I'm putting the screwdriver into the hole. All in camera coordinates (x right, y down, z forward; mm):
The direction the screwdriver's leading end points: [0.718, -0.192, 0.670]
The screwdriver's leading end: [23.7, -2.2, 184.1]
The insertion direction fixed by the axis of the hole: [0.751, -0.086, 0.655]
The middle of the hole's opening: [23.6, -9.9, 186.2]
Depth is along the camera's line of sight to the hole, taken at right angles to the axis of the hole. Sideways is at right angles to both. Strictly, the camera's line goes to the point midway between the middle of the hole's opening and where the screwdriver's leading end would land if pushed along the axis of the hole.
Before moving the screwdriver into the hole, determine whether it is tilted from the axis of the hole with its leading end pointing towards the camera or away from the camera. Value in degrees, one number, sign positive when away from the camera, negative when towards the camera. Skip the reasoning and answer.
2
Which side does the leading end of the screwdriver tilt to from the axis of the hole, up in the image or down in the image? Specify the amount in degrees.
6 deg up
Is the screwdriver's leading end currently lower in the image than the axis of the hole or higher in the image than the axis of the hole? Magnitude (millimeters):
7.7 mm lower
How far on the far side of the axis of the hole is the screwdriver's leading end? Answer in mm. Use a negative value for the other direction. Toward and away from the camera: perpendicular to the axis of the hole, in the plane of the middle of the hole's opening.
-1.3
